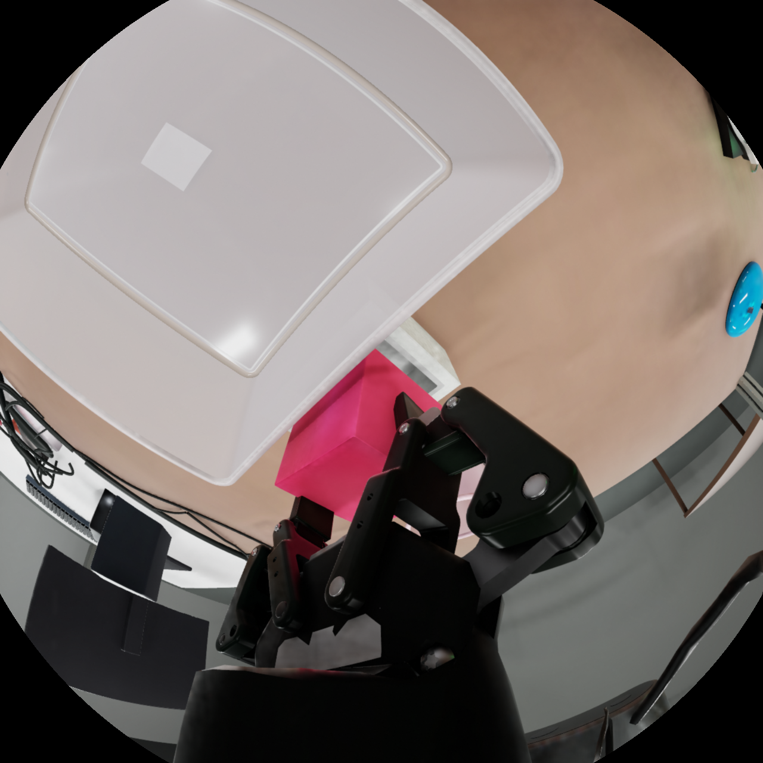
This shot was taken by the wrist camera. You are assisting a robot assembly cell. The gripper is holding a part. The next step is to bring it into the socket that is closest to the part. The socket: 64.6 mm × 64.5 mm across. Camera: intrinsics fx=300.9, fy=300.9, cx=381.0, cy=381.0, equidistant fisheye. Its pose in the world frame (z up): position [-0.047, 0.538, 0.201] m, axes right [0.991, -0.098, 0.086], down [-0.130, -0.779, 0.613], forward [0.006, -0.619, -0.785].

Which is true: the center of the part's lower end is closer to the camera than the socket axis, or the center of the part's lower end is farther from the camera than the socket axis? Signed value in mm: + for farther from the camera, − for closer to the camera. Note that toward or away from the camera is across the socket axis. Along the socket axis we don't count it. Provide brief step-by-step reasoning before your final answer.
Leading end at (370, 403), socket at (371, 389)
Gap along the axis ≈ 20.0 mm
Pushed straight in, it lands at (368, 382)
Its miss has a component of 6.6 px closer to the camera
Scale that way ≈ 1.18 px/mm
Offset = 6.6 / 1.18 = 5.6 mm
Answer: -5.6

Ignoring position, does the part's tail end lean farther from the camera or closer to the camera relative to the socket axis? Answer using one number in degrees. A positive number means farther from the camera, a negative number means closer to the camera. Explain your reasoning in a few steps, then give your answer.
Leading end at (370, 403)
50 mm back along its center line: (362, 473)
If it were straight, that would be at (376, 471)
The difference has a component of 1.6 px farther from the camera
At about 1.15 px/mm, that's 1.6 / 1.15 = 1.4 mm
Its tail end leans asin(1.4 / 50) = 2° that way, so its leading end points closer to the camera
Answer: +2

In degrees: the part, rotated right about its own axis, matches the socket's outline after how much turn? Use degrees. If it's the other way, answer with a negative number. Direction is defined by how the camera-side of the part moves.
+1

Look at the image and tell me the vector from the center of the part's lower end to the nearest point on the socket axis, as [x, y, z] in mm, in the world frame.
[0.9, -5.7, 0.0]

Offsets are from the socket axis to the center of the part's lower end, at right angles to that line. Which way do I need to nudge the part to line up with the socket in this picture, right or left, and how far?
Right, 1.2 mm

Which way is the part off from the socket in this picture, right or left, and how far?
Left, 1.2 mm

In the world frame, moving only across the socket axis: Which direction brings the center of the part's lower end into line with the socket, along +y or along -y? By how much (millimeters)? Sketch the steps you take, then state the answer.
Move right ≈ 1.2 mm, along [1.00, -0.05, 0.00]
Move farther from the camera ≈ 5.6 mm, along [-0.05, -1.00, 0.00]
y: 1.2 × -0.05 + 5.6 × -1.0 = -5.7 mm
Answer: 5.7 mm -y

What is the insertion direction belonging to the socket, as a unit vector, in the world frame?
[0.00, 0.00, -1.00]

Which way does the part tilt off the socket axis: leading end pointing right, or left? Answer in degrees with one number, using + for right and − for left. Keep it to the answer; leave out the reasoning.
+8
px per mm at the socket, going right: 1.5
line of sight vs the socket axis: 39°
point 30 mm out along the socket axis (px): (374, 421)
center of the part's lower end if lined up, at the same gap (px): (373, 409)
